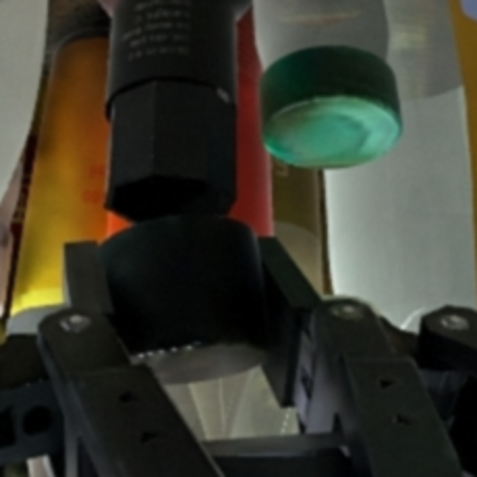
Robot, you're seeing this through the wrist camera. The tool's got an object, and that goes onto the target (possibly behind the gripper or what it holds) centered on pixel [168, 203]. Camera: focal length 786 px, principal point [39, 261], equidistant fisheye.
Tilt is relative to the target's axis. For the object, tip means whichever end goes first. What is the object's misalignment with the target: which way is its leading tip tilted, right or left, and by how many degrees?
Left, 9 degrees
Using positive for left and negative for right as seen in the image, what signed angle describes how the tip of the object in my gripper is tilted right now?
9°
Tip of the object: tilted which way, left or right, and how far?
9° to the left
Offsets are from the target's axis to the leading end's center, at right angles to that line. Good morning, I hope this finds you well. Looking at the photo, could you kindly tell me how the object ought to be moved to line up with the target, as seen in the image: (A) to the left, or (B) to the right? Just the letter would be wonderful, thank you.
A
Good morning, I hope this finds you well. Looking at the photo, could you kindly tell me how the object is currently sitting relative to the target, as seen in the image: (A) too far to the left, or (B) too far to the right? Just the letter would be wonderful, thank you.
B
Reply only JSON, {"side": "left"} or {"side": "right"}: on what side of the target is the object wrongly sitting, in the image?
{"side": "right"}
